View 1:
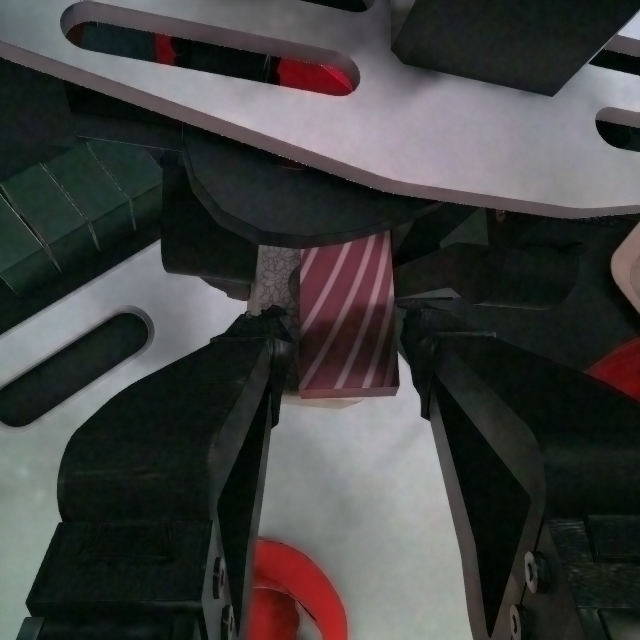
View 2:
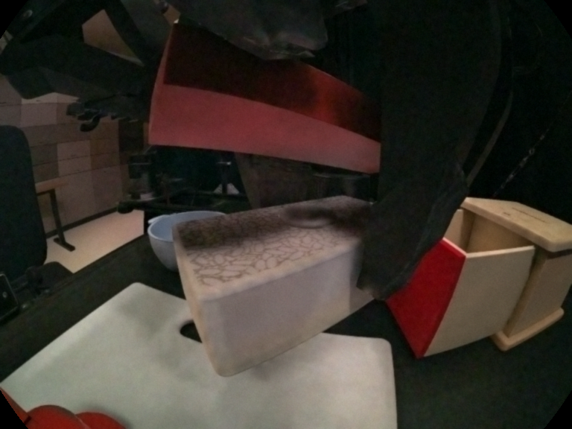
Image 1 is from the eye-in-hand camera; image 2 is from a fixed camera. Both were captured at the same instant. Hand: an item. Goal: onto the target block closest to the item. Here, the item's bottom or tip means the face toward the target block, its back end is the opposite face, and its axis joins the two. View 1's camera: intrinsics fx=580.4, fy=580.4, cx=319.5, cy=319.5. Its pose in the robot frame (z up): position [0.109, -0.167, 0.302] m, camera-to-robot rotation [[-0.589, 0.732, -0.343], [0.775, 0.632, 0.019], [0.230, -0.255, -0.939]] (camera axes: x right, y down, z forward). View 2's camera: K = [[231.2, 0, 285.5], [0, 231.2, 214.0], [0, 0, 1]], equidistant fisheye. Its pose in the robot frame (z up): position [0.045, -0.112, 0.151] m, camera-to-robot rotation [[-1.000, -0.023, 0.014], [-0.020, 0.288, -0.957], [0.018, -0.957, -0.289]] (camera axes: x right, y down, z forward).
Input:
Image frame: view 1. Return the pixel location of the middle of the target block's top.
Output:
[314, 284]
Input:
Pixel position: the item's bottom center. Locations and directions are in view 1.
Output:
[346, 271]
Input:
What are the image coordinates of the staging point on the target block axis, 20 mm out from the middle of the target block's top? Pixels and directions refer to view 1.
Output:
[330, 261]
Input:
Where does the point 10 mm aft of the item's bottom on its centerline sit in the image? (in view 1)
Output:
[346, 253]
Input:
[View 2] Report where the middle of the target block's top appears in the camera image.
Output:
[308, 211]
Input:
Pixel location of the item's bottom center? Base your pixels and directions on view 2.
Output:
[322, 148]
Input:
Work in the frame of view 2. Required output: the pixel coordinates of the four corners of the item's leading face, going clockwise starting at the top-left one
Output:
[158, 83], [428, 164], [369, 173], [148, 144]
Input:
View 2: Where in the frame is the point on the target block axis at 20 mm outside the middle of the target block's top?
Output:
[311, 136]
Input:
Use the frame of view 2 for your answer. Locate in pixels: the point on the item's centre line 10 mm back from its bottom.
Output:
[319, 111]
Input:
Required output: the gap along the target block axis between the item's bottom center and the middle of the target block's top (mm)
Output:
16.9
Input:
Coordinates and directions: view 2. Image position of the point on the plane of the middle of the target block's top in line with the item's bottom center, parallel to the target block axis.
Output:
[319, 216]
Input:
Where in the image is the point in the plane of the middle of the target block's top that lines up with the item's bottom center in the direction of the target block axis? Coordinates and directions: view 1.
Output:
[331, 289]
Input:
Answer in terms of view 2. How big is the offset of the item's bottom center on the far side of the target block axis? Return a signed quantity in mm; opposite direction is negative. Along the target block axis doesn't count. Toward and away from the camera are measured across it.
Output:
-4.9
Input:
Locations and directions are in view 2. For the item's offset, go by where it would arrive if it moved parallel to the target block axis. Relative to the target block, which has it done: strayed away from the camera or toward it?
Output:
toward
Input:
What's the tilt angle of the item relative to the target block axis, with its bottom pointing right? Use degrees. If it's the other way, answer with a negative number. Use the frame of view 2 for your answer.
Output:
+4
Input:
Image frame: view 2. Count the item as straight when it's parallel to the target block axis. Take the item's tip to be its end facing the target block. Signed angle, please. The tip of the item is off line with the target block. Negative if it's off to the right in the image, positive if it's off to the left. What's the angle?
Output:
-4°
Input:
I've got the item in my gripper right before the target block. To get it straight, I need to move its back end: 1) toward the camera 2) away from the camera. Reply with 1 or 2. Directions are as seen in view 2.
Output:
1
